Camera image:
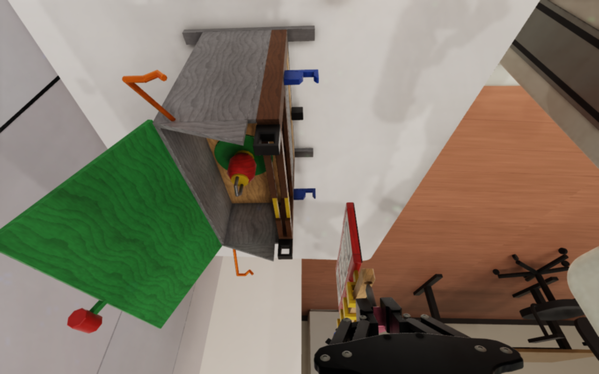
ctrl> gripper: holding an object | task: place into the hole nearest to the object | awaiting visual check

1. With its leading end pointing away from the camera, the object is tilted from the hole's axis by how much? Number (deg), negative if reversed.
8
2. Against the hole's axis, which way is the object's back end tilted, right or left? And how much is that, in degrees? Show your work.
Leading end at [367, 284]
20 mm back along its center line: [374, 311]
If it were straight, that would be at [372, 313]
The difference has a component of 2.0 px right
At about 1.46 px/mm, that's 2.0 / 1.46 = 1.4 mm
Its back end leans asin(1.4 / 20) = 4° that way, so its leading end points left
Answer: Right, 4°
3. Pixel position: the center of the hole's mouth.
[367, 282]
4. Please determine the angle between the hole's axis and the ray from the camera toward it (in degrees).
71°
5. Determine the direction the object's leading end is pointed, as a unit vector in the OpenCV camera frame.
[-0.03, -0.68, 0.73]
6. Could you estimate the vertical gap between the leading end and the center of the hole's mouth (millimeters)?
2.2 mm
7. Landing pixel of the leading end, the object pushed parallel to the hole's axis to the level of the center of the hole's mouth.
[367, 281]
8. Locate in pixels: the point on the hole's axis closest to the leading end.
[368, 285]
